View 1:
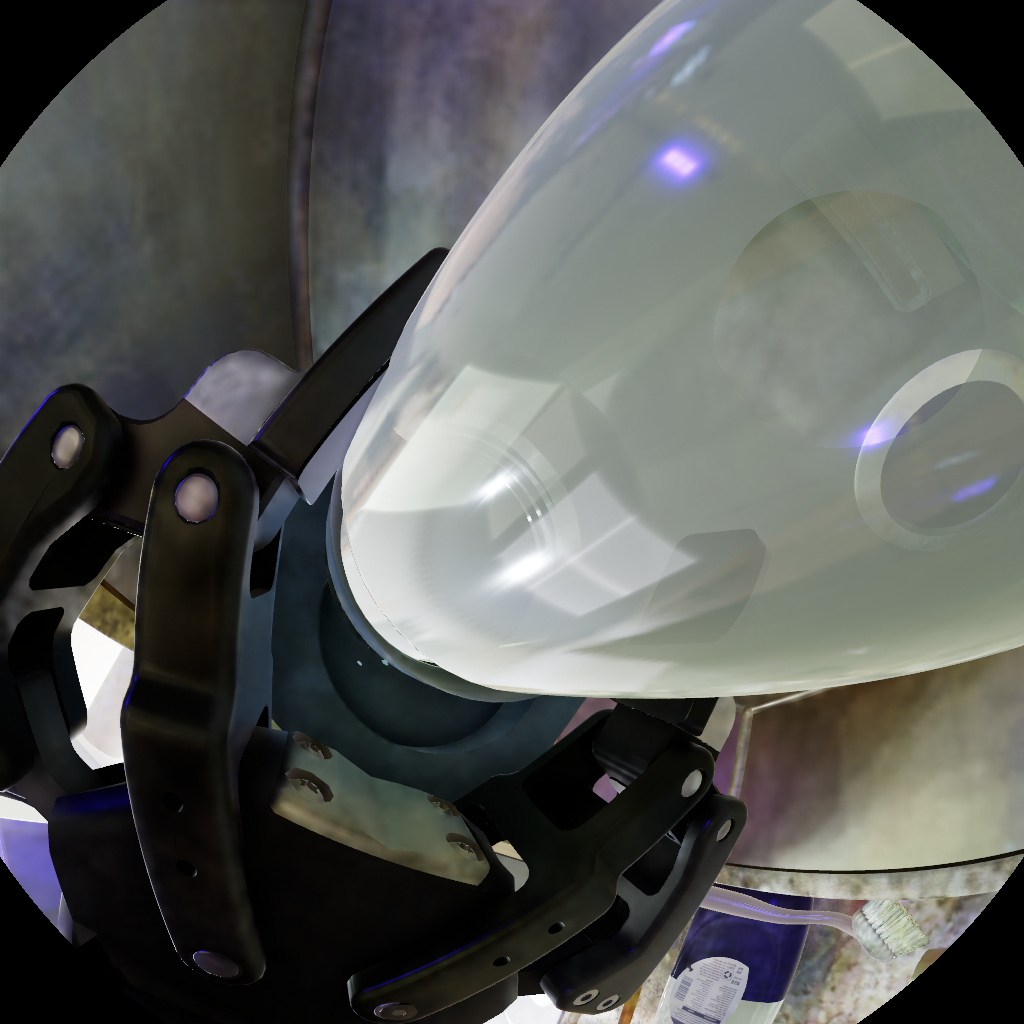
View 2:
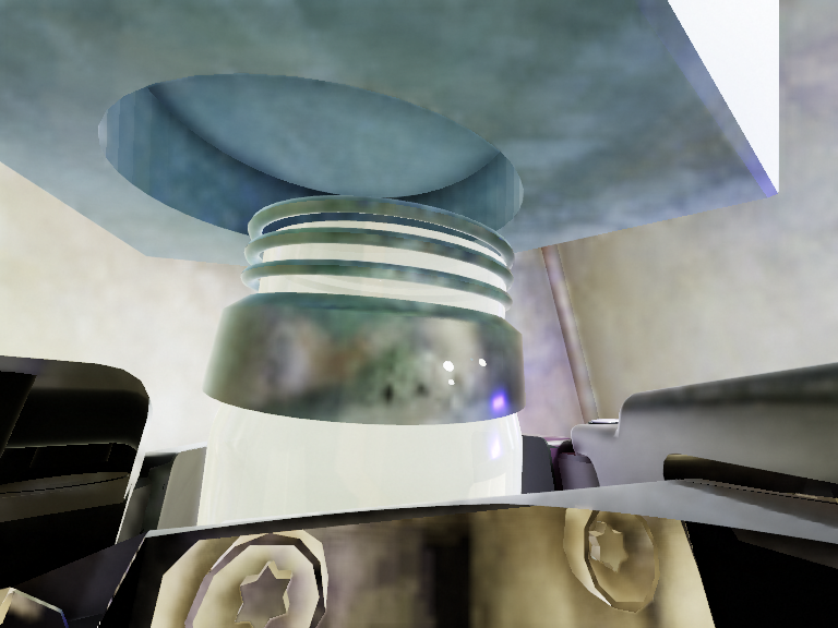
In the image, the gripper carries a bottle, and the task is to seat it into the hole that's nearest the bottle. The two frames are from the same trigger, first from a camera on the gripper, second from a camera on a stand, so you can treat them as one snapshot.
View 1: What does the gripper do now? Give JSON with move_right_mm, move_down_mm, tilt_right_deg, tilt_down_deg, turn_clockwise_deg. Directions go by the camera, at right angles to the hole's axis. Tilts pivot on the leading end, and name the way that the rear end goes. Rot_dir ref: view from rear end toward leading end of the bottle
{"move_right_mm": 3.5, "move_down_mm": 17.6, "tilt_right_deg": -3, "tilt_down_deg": -5, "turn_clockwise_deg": 0}
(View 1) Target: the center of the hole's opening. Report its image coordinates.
(444, 628)
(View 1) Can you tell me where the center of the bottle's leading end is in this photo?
(441, 559)
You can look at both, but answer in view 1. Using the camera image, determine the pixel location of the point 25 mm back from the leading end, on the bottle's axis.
(487, 535)
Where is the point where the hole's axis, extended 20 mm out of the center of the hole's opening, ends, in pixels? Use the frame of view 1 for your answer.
(477, 614)
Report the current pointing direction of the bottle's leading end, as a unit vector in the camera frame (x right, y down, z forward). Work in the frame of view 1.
[-0.53, 0.30, 0.79]
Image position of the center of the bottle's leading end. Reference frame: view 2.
(388, 255)
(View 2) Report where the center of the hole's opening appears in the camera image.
(347, 215)
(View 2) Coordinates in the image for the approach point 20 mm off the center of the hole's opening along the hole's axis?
(345, 315)
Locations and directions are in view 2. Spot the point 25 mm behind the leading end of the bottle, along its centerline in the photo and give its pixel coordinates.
(379, 352)
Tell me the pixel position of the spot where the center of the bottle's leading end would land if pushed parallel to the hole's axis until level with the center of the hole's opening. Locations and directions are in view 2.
(388, 239)
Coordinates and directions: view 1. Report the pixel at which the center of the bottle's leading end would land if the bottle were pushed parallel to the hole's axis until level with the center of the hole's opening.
(436, 563)
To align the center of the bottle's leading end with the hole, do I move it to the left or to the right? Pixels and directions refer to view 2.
left
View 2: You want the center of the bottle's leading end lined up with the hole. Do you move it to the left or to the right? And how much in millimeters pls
9.3 mm left
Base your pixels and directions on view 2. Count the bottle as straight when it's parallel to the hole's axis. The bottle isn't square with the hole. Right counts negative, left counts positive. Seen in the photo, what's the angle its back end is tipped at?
4°
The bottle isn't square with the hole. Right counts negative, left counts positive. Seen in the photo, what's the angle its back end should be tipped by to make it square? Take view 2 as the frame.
-4°
